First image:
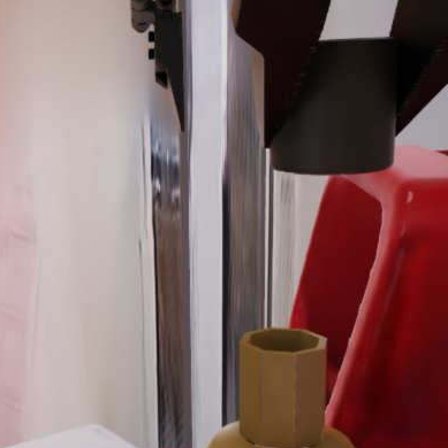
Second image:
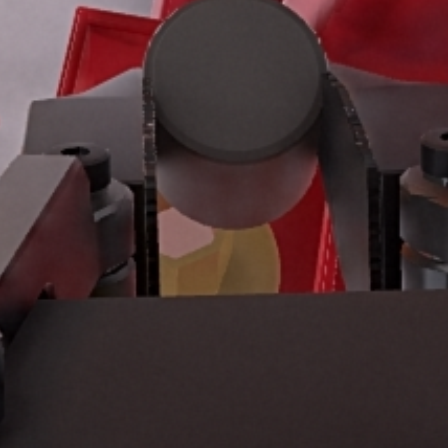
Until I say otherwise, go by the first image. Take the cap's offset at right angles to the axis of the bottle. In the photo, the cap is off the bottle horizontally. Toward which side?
The right side
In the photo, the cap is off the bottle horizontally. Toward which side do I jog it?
The left side
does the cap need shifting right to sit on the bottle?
no
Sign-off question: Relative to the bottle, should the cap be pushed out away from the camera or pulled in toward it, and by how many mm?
Out away from the camera, 2.6 mm
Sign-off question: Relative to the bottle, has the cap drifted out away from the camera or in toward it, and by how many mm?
In toward the camera, 2.6 mm
